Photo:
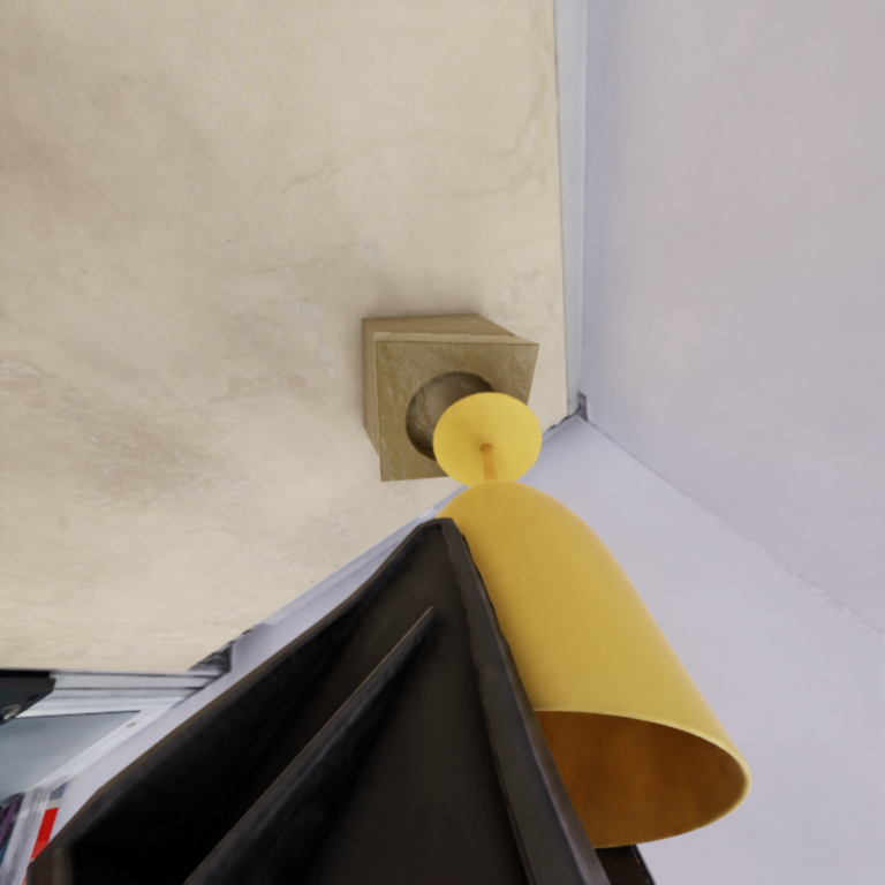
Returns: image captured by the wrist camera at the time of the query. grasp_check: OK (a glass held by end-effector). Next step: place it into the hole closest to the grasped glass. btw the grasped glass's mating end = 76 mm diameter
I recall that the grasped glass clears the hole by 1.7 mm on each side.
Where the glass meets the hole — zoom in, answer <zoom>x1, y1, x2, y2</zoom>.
<zoom>350, 270, 810, 730</zoom>
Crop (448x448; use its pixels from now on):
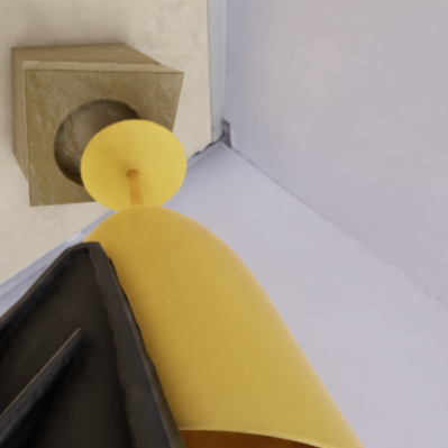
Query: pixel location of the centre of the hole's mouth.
(101, 146)
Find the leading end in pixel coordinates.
(132, 169)
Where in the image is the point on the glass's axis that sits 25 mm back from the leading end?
(135, 187)
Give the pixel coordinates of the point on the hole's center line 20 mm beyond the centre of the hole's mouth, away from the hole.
(107, 156)
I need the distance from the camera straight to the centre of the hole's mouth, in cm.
24.4 cm
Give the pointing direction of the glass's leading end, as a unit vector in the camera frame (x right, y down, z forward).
[0.06, -0.48, 0.88]
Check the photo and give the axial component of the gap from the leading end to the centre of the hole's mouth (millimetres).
38.6
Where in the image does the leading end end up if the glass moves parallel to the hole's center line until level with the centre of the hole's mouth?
(117, 147)
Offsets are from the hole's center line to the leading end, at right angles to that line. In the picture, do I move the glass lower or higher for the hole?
Move it higher in the picture.
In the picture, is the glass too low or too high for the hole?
It's too low in the picture.
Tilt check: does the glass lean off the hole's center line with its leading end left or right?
Right
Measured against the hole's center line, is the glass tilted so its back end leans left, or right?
Left
